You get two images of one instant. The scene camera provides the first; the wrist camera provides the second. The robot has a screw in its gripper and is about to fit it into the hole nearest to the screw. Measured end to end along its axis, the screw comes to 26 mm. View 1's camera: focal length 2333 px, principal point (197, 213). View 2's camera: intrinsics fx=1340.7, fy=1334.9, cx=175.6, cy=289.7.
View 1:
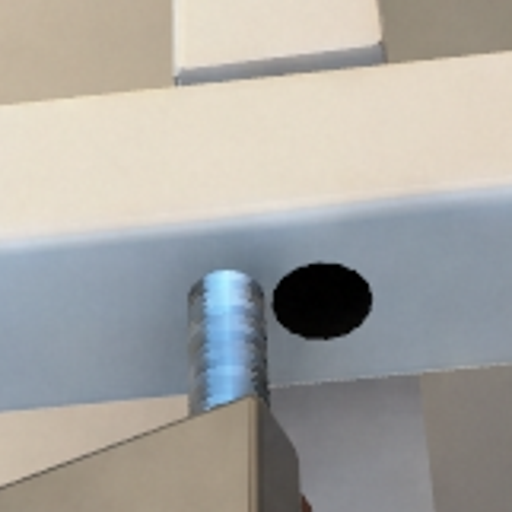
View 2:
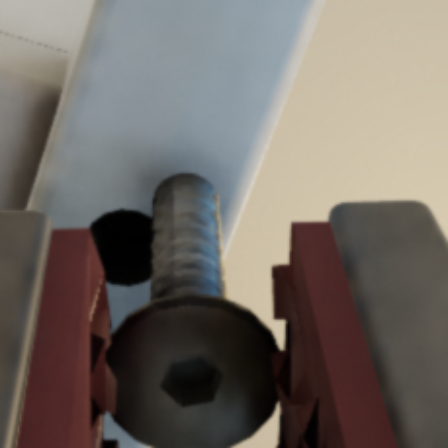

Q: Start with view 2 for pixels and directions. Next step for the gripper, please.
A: Move the screw 4 mm left and 5 mm to the far side. Then guide it straight in.
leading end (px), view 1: (226, 294)
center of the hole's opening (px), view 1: (322, 301)
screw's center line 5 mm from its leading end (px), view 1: (227, 347)
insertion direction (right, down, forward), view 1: [-0.01, -0.61, 0.79]
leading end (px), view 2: (185, 200)
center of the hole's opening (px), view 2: (125, 248)
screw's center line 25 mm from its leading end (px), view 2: (191, 374)
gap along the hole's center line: 2 mm
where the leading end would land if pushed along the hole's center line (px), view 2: (184, 191)
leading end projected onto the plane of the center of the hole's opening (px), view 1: (225, 277)
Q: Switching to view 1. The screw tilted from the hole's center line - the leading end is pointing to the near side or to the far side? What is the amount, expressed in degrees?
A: near side, 1 degree
